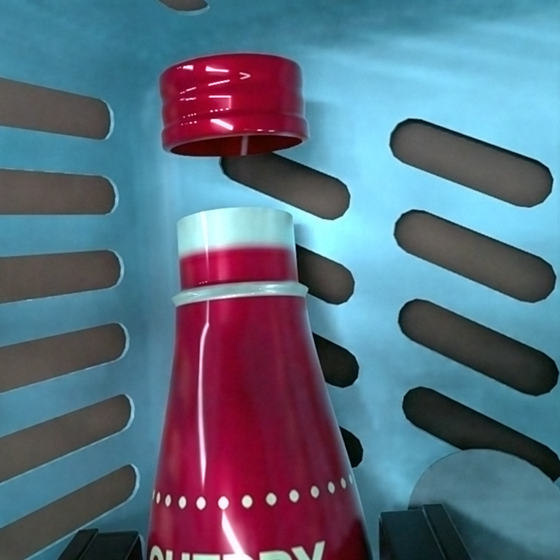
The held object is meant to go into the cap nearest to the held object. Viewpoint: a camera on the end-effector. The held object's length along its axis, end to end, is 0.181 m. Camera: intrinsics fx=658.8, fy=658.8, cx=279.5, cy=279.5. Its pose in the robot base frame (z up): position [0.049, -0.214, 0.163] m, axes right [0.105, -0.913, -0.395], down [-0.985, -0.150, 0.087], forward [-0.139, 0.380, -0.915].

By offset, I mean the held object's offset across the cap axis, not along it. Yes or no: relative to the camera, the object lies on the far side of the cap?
Yes

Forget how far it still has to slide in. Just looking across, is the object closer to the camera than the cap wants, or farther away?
farther away
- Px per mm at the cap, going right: 4.5
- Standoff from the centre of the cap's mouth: 15.9 mm

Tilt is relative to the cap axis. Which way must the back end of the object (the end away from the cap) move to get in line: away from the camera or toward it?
Away from the camera

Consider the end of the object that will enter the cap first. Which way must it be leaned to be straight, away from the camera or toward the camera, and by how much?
Toward the camera, 11°
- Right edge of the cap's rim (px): (302, 141)

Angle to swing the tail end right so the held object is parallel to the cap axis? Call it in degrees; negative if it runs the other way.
1

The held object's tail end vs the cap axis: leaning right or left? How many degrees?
1° left
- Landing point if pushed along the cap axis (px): (229, 157)

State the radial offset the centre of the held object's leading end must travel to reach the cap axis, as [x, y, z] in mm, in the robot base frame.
[1.9, -9.0, 14.0]

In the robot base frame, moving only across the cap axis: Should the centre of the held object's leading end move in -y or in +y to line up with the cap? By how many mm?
9.0 mm -y

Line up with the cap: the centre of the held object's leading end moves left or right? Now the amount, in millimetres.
1.9 mm right

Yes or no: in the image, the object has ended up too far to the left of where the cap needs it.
Yes
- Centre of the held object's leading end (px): (234, 221)
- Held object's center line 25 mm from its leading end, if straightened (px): (243, 321)
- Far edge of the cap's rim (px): (237, 155)
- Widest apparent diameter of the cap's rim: 133 px
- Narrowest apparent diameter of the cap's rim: 20 px
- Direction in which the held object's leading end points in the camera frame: [-0.08, -0.99, 0.13]
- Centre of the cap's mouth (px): (236, 146)
